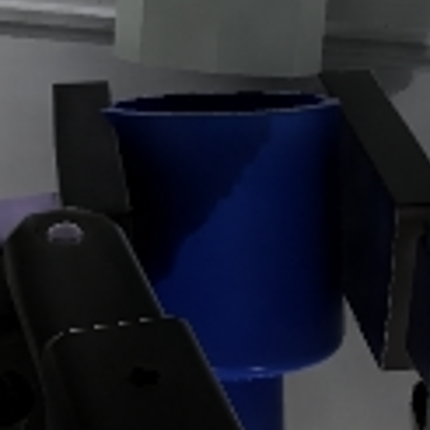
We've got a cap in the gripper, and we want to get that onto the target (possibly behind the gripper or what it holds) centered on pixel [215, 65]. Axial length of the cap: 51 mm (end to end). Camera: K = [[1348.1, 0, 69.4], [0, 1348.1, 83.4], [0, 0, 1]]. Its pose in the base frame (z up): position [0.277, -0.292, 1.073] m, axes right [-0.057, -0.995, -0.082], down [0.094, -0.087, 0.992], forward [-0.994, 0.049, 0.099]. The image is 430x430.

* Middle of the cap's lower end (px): [218, 101]
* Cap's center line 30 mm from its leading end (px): [225, 338]
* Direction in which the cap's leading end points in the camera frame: [-0.04, -1.00, -0.08]
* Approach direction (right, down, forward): [0.08, -0.99, -0.10]
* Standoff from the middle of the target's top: 4.7 mm
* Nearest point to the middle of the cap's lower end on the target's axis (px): [211, 103]
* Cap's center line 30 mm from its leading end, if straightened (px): [196, 336]
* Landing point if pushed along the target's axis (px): [221, 64]
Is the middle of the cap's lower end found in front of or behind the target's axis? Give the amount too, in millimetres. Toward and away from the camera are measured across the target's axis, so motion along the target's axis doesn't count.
Unclear from this view: probably between 16.0 mm in front and 8.0 mm behind. A closer look or another angle would help.
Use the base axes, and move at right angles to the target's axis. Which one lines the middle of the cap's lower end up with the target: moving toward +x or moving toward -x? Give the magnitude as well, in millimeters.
Can't tell exactly from this view: probably between 2.0 mm -x and 17.0 mm +x. I'd look again from closer, or from another side.
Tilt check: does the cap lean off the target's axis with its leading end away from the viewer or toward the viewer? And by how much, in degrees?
0°
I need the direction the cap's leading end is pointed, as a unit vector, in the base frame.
[-0.01, 0.12, -0.99]
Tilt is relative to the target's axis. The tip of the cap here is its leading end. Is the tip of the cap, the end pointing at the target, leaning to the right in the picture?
No
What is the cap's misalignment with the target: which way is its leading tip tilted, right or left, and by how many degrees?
Left, 7 degrees
